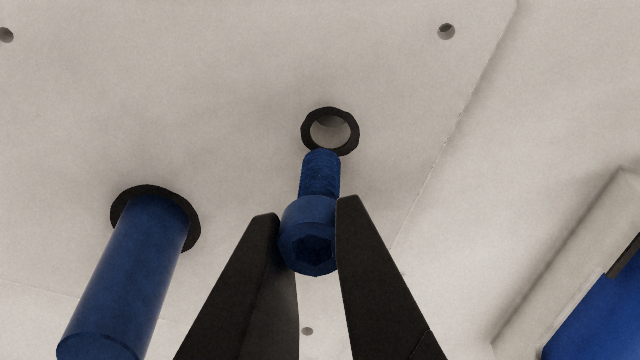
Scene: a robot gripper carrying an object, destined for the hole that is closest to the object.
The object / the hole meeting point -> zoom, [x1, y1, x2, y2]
[190, 70, 390, 270]
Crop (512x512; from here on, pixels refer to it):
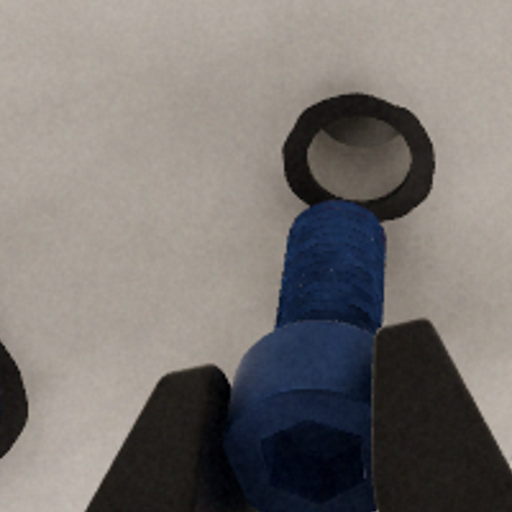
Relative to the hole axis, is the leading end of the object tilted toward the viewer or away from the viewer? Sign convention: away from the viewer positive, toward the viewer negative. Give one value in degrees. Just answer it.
0
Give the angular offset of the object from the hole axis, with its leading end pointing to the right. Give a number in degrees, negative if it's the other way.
1
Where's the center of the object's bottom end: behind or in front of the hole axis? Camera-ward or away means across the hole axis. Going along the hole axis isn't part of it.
Behind
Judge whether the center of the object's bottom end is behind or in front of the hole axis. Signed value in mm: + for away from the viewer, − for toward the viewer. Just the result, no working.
4.7
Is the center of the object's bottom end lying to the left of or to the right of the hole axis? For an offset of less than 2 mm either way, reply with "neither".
neither
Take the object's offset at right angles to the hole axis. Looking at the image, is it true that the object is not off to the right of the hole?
Yes
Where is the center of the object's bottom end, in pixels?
(336, 238)
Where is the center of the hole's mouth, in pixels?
(358, 162)
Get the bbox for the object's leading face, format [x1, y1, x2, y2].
[288, 196, 386, 279]
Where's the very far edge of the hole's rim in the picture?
(355, 206)
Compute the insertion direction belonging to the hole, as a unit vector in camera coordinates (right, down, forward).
[0.05, -0.57, 0.82]
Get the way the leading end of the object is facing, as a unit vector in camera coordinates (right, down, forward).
[0.06, -0.56, 0.82]
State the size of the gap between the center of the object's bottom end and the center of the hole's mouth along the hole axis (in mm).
4.7
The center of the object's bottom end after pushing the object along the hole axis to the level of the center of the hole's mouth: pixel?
(339, 208)
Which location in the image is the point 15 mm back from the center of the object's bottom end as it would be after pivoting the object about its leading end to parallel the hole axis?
(328, 347)
